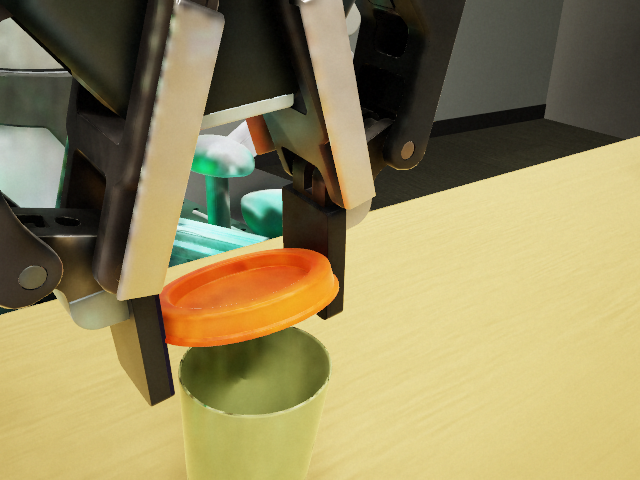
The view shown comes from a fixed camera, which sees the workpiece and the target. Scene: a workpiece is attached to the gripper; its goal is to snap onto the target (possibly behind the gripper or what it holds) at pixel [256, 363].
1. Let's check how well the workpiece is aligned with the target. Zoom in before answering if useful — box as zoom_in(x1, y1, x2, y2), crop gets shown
zoom_in(130, 140, 470, 480)
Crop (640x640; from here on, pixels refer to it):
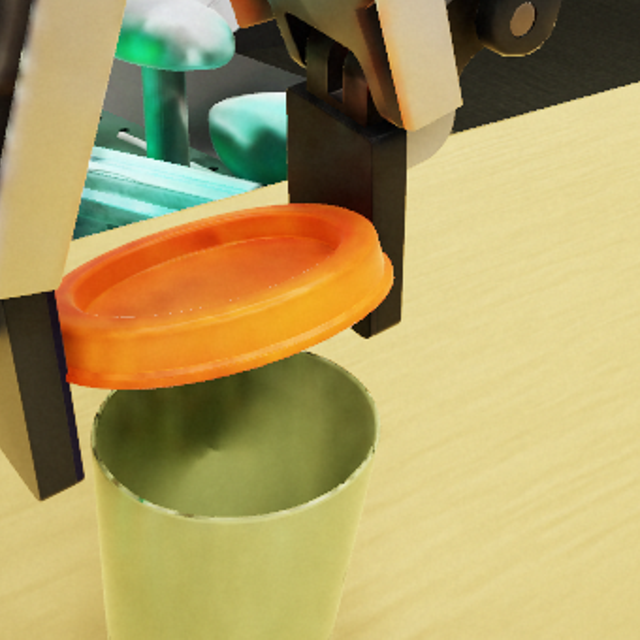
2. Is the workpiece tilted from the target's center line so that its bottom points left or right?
right
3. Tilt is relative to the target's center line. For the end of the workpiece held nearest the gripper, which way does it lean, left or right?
left
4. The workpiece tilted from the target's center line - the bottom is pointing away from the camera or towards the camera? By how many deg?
towards, 11°
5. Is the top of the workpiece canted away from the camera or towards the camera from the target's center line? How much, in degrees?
away, 11°
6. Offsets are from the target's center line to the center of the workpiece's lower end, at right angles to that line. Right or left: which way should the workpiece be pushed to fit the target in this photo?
It should be pushed to the right.
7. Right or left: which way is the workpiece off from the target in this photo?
It's off to the left.
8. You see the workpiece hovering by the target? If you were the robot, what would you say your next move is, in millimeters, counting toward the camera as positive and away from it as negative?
-3 mm
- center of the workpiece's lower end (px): x=222, y=307
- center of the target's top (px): x=237, y=420
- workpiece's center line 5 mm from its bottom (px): x=214, y=275
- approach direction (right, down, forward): [-0.02, 0.91, 0.41]
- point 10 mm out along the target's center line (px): x=236, y=364
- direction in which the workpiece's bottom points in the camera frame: [0.20, 0.95, 0.24]
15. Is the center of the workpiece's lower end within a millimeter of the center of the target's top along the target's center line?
no
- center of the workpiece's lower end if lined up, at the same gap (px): x=235, y=298
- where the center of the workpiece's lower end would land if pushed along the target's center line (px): x=225, y=431
